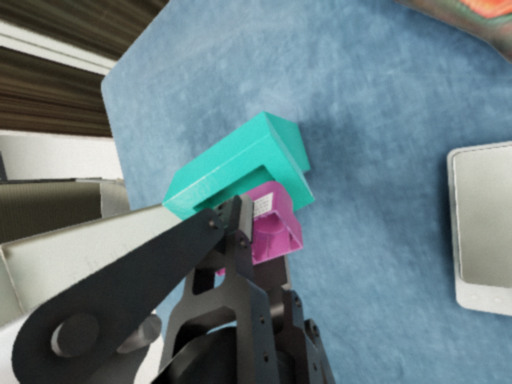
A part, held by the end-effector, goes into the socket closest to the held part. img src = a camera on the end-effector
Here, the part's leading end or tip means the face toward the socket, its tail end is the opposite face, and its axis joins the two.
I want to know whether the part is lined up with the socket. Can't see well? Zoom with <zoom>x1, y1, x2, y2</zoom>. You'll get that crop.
<zoom>160, 110, 360, 310</zoom>
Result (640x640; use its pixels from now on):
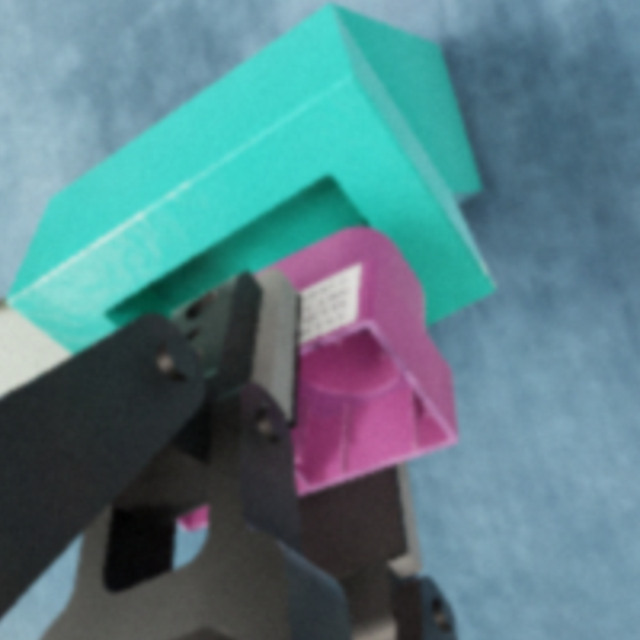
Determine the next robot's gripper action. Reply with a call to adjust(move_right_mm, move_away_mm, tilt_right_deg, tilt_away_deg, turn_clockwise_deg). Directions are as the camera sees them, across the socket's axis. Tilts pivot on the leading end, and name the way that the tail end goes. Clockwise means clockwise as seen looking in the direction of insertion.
adjust(-8.8, -1.8, 10, 3, -1)
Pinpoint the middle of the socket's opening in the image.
(253, 293)
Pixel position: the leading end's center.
(292, 314)
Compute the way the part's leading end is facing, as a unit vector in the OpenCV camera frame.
[0.11, -0.55, 0.83]
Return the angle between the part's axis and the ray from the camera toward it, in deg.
39
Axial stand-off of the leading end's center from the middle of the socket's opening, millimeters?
6.2 mm
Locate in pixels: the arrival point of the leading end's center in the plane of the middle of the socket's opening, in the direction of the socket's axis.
(291, 297)
